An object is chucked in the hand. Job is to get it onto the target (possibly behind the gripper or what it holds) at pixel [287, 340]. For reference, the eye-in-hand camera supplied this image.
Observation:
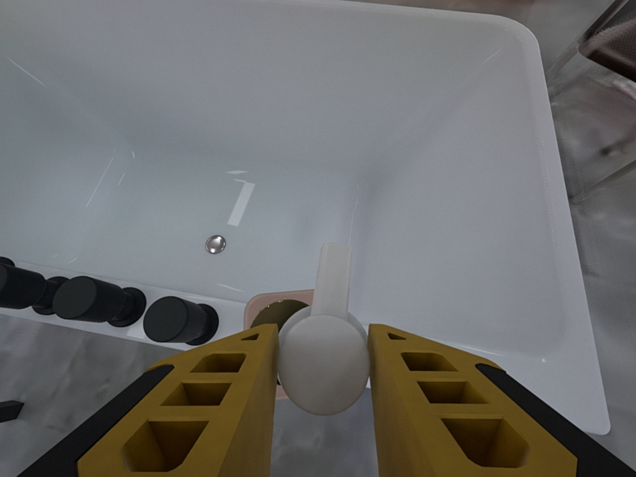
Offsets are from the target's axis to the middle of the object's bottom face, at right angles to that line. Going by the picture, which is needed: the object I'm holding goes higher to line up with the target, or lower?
higher
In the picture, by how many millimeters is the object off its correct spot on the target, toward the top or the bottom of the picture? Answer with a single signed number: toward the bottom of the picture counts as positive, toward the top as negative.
+5.9 mm
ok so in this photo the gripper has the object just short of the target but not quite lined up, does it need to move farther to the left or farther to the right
farther to the left
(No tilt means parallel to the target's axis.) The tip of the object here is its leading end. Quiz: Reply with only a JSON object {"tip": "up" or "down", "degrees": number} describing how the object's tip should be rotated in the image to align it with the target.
{"tip": "down", "degrees": 2}
